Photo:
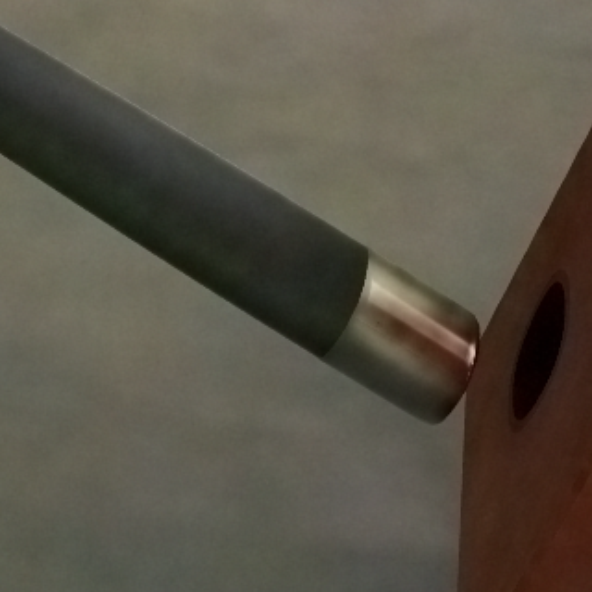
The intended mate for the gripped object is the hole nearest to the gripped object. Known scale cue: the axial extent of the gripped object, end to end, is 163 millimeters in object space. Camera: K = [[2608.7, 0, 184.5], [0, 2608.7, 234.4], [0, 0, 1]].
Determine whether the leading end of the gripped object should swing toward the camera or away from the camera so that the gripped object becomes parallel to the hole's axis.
toward

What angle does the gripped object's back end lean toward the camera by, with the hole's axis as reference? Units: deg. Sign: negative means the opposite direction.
+4

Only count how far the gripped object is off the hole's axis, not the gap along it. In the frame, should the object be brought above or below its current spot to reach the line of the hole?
Above

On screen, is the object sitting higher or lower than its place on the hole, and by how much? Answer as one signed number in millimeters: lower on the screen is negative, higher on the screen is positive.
-4.6 mm

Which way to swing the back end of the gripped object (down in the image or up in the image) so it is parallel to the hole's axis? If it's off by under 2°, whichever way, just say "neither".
down

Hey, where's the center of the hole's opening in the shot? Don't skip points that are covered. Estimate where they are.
[538, 351]

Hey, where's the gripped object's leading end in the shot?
[456, 372]

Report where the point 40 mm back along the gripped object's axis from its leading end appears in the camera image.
[76, 158]

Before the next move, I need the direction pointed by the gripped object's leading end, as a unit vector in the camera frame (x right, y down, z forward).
[0.86, 0.49, 0.14]

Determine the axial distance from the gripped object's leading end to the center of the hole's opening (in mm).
6.4 mm

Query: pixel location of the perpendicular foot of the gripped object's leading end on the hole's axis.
[474, 325]

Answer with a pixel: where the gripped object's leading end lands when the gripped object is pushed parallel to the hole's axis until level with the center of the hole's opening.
[520, 397]
